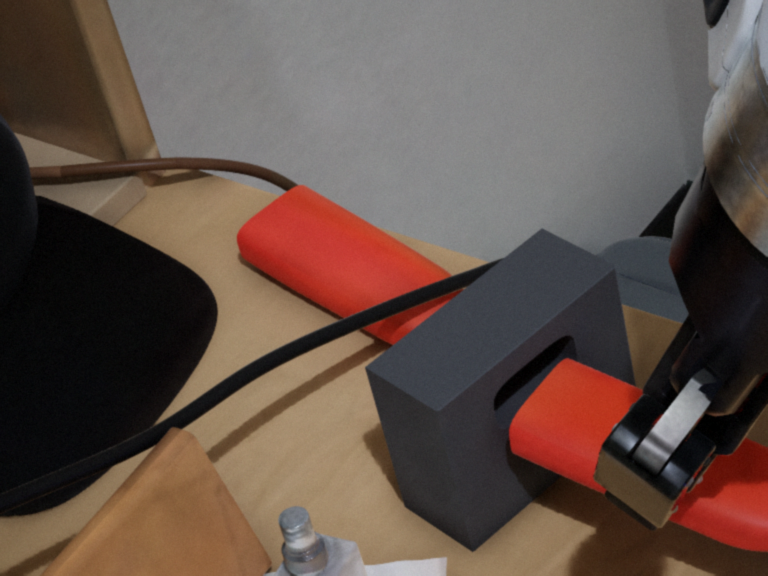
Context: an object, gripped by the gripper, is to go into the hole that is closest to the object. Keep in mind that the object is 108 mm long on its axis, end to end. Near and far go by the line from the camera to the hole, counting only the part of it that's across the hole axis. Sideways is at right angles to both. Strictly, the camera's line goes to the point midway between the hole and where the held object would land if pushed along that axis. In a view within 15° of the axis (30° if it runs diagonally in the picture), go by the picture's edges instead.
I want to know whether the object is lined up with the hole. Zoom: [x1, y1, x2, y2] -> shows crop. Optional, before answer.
[308, 116, 768, 576]
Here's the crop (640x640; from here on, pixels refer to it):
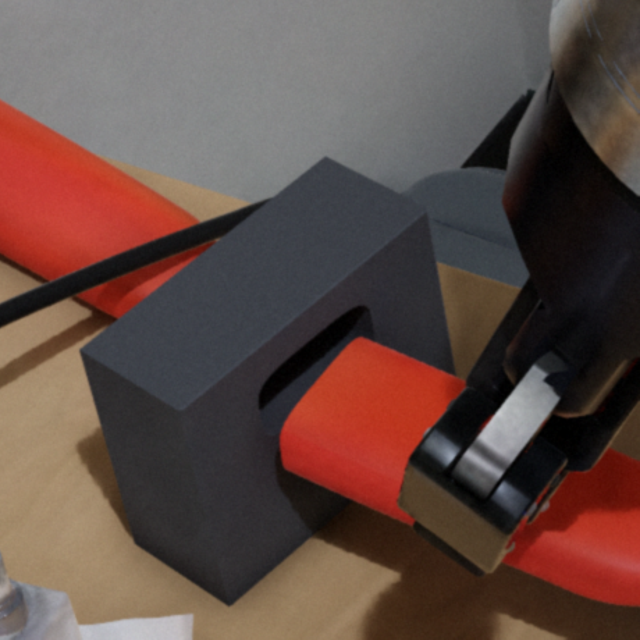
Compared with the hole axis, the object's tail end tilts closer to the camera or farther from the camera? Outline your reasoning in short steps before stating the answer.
If it were straight, the object would be seen about 55° from end-on
It's seen about 64° from end-on
Its tail end leans 64 - 55 = 9° farther from the camera, so its leading end points closer to the camera
Final answer: Farther
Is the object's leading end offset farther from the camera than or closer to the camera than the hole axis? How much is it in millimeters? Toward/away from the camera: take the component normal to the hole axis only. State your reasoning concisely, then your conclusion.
Leading end at [322, 402], hole at [317, 370]
Gap along the axis ≈ 4.7 mm
Pushed straight in, it lands at [310, 394]
Its miss has a component of 6.0 px farther from the camera
Scale that way ≈ 2.23 px/mm
Offset = 6.0 / 2.23 = 2.7 mm
Final answer: 2.7 mm farther
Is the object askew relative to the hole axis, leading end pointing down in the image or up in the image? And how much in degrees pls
6 degrees down
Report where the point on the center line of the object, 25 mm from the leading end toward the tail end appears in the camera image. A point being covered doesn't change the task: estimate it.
[404, 437]
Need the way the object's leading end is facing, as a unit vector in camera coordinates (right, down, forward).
[-0.79, -0.33, 0.51]
